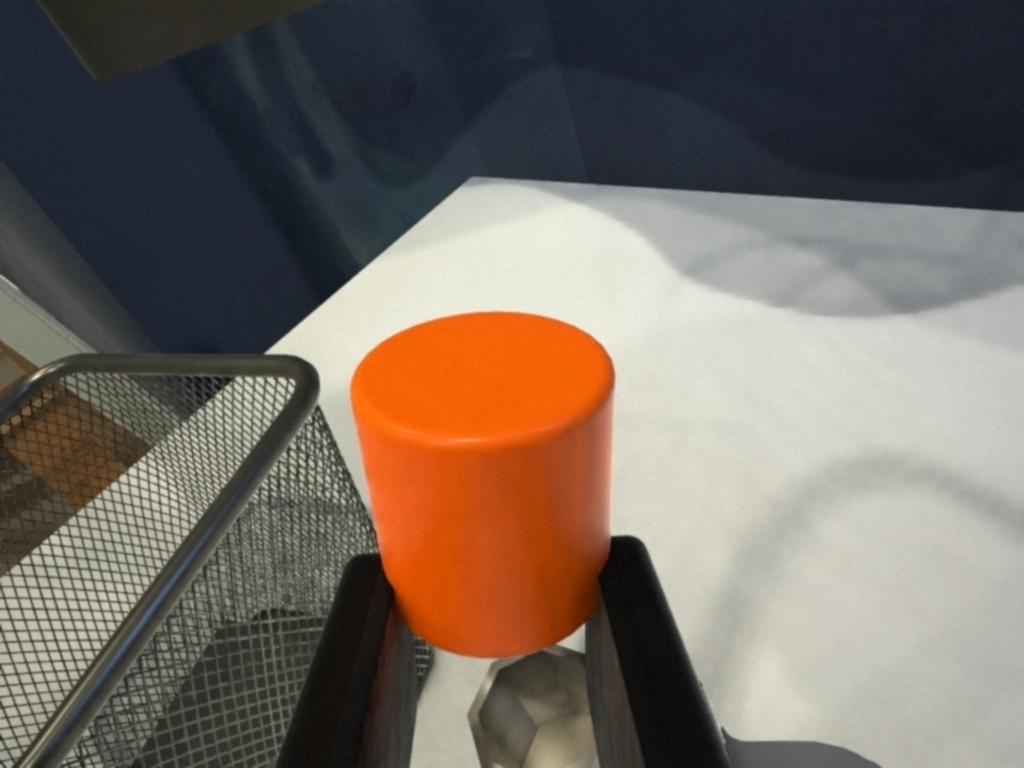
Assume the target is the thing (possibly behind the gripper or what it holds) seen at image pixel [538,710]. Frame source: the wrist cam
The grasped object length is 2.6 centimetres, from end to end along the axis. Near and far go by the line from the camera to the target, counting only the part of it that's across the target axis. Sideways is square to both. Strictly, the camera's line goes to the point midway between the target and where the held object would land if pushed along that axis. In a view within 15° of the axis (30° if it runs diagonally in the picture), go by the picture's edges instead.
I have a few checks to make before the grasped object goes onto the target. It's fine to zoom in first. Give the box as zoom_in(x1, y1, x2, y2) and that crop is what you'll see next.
zoom_in(240, 198, 810, 768)
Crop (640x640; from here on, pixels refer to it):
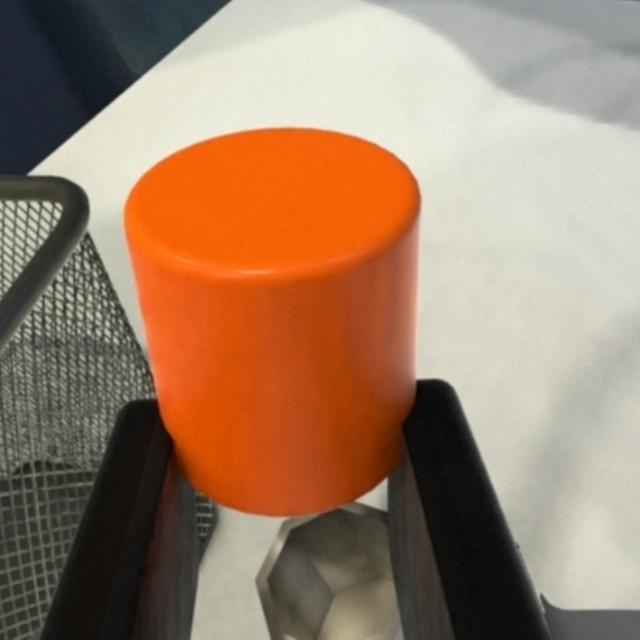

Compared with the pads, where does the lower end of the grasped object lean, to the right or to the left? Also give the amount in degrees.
1.5 deg right

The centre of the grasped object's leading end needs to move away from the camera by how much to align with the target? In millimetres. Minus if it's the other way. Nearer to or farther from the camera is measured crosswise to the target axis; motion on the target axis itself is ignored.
-4

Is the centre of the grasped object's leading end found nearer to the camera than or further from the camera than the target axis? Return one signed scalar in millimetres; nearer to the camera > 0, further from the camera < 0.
-4

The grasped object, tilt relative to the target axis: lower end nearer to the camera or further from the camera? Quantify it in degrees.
3.5 deg nearer

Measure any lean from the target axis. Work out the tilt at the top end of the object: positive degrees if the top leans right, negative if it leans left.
+17.7°

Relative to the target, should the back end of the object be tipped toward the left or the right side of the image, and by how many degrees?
Toward the left side, 17.7 degrees
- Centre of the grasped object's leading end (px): [290, 418]
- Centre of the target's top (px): [335, 575]
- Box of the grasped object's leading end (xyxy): [167, 338, 413, 523]
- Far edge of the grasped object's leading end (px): [242, 348]
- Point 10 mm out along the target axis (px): [309, 537]
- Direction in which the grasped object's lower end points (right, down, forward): [0.05, 0.86, 0.51]

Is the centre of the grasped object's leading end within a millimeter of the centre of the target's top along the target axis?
No
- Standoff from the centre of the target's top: 24 mm
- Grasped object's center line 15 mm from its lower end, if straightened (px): [237, 325]
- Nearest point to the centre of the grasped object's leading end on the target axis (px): [268, 473]
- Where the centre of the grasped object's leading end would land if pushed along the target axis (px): [351, 526]
